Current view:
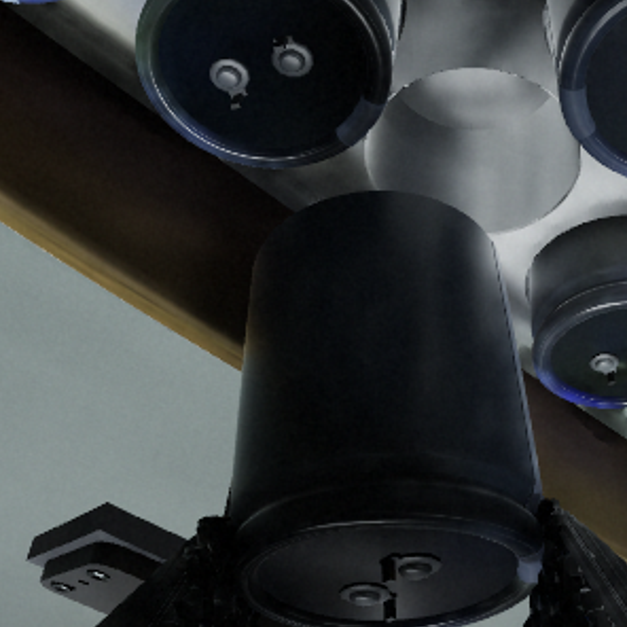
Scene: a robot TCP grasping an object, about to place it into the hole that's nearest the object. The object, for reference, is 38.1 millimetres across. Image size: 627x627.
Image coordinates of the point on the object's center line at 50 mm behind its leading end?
(389, 588)
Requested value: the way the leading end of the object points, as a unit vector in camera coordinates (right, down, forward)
[-0.02, -0.66, 0.75]
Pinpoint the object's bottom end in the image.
(377, 280)
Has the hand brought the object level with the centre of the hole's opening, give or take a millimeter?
no
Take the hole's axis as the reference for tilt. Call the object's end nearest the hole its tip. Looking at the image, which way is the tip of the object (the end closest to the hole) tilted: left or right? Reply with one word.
left
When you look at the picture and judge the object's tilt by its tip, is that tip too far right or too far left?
The tip is too far left.
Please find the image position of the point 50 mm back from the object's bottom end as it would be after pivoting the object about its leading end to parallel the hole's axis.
(335, 592)
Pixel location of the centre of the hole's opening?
(473, 159)
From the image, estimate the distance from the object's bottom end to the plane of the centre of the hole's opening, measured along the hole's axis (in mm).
31.9 mm
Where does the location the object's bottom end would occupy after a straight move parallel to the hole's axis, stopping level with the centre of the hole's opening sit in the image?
(394, 148)
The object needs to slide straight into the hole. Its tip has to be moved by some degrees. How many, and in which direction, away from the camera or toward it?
2 degrees, toward the camera.
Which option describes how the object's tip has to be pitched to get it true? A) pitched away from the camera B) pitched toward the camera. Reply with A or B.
B
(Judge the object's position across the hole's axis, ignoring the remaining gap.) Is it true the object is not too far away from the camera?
Yes
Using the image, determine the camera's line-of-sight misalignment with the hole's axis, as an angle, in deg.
40°
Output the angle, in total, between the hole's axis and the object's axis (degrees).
8°
